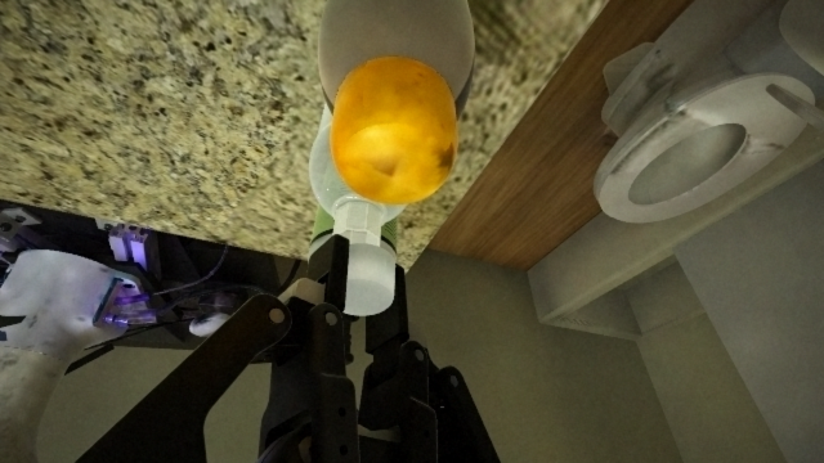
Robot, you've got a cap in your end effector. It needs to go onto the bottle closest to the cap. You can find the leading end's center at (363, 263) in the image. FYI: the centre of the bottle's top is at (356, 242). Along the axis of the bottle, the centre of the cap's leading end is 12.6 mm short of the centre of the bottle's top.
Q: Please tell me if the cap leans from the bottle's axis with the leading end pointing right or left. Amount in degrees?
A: 0 degrees
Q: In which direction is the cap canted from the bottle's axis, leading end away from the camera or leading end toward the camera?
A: Away
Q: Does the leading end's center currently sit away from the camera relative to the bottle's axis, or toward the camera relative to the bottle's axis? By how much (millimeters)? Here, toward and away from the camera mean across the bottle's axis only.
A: 2 mm toward
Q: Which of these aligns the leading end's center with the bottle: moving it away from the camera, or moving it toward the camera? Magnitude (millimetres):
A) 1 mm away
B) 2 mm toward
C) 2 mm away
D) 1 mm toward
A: C
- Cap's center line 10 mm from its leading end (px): (361, 282)
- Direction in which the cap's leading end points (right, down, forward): [-0.02, -0.74, 0.68]
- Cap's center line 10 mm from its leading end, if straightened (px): (361, 283)
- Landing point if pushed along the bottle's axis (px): (365, 241)
